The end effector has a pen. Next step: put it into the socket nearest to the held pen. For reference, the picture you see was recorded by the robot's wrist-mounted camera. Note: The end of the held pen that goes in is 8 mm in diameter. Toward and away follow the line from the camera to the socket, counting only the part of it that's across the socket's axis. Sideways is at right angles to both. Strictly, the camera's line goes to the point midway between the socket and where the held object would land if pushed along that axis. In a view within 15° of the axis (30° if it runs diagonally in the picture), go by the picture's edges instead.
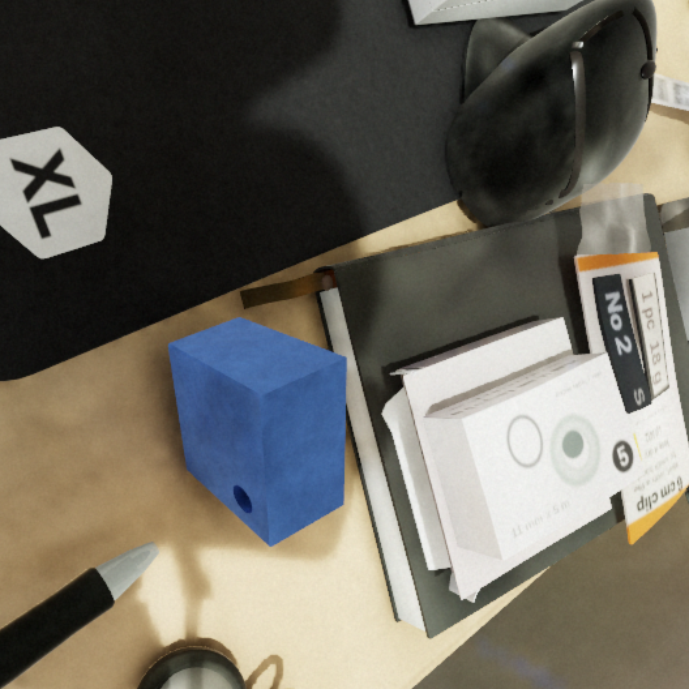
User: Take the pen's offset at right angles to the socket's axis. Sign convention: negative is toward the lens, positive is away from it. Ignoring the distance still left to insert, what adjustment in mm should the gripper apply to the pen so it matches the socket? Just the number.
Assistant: -1.5

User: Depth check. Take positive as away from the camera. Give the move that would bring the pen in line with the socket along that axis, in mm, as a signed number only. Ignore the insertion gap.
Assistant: -1.5

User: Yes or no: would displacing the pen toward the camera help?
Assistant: Yes

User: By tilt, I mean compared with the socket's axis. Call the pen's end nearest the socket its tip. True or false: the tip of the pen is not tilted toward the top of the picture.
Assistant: False

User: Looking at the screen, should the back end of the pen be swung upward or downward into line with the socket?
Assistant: upward
